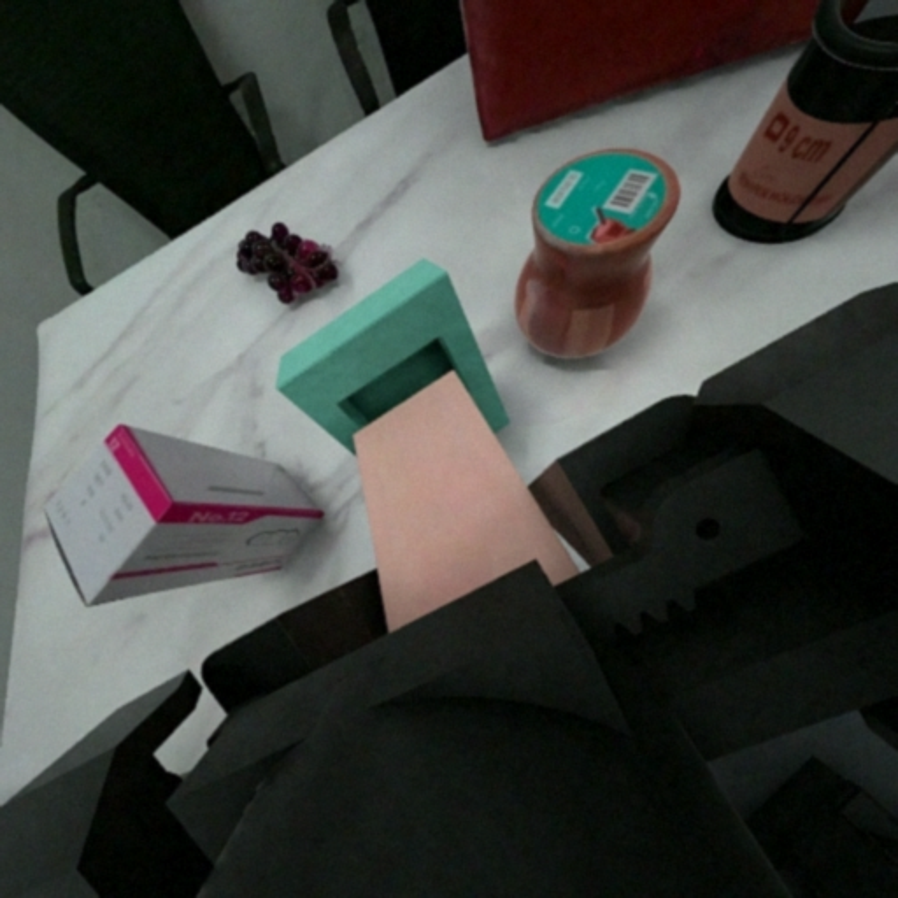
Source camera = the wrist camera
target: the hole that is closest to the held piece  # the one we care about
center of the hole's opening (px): [418, 410]
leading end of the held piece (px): [429, 432]
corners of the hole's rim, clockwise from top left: [335, 404], [441, 333], [483, 415], [401, 468]
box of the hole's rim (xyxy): [335, 333, 483, 468]
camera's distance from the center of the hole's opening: 16.1 cm
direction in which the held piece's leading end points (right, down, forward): [-0.33, -0.72, 0.61]
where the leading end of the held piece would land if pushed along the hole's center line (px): [426, 425]

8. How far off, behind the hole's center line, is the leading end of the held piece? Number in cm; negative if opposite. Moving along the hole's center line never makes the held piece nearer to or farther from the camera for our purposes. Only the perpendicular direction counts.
1.17

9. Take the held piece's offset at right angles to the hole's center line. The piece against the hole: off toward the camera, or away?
away

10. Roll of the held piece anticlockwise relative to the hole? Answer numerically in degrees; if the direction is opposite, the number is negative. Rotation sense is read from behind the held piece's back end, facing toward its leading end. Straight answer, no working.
3

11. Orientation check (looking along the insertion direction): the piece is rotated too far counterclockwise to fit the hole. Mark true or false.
True

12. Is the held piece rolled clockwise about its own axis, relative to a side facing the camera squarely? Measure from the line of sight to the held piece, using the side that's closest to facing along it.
no

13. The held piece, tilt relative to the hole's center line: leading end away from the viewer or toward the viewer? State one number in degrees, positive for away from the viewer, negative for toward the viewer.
-7

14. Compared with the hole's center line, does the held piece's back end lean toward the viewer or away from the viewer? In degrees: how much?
7° away
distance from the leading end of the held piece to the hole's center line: 1.17 cm
